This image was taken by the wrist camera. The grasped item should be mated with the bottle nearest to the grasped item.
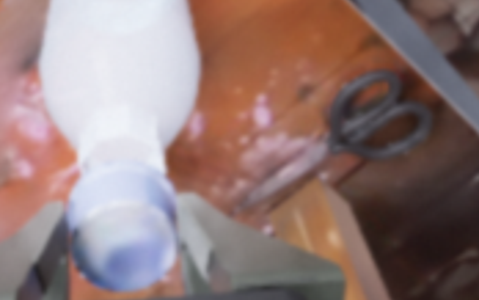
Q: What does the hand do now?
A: Tilt the grasped item's rear end 6° farther from the camera, pivoting on its leading end. Shift the grasped item 6 mm closer to the camera. Then slide it straight on.
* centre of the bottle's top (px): (121,168)
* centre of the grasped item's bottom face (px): (123,208)
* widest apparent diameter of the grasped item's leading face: 111 px
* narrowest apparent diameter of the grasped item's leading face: 94 px
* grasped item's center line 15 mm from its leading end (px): (124,238)
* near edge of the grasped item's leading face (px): (122,159)
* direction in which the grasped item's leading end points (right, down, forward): [-0.08, -0.34, 0.94]
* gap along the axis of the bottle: 12 mm
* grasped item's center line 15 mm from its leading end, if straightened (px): (123,243)
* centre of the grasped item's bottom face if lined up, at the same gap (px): (122,193)
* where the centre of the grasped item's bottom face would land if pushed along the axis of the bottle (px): (122,182)
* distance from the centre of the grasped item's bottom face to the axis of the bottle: 6 mm
